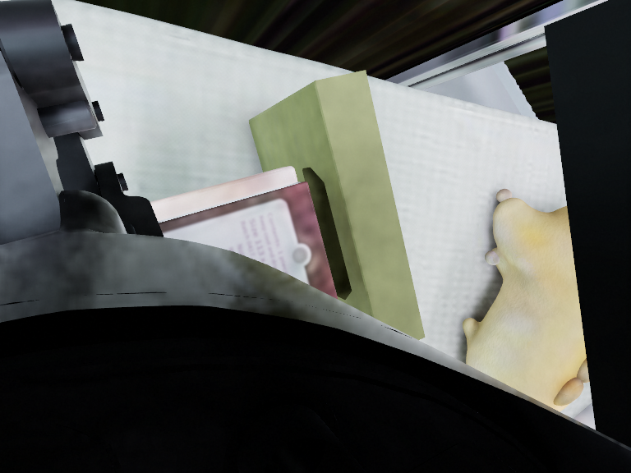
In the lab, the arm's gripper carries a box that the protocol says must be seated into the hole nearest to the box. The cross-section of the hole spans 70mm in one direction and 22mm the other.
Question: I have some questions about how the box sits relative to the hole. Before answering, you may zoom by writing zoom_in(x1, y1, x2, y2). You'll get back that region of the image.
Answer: zoom_in(170, 30, 490, 350)
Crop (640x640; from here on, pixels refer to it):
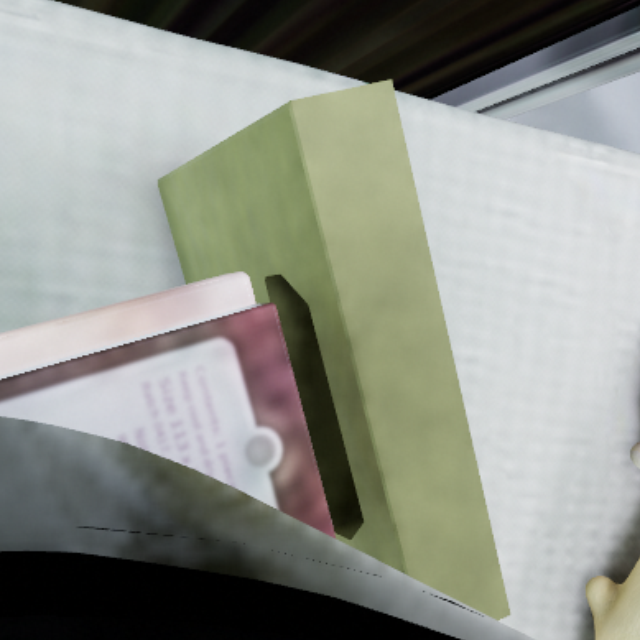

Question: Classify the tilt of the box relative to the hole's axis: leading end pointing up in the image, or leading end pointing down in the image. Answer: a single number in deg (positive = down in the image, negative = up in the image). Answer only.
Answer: 0

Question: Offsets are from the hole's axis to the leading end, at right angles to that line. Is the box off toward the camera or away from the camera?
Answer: toward the camera

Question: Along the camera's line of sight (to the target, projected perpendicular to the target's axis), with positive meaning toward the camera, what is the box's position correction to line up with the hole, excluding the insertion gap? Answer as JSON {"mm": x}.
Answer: {"mm": -23}

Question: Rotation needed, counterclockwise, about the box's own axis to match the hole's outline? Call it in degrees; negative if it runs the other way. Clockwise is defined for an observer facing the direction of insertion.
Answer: 0

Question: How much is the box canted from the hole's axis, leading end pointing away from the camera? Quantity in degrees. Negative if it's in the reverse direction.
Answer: 1
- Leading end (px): [288, 426]
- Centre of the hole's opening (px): [316, 411]
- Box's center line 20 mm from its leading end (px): [204, 456]
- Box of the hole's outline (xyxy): [266, 274, 362, 538]
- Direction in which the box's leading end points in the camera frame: [0.87, -0.31, 0.38]
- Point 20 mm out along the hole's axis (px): [244, 438]
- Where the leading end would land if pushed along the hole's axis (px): [355, 401]
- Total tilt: 1°
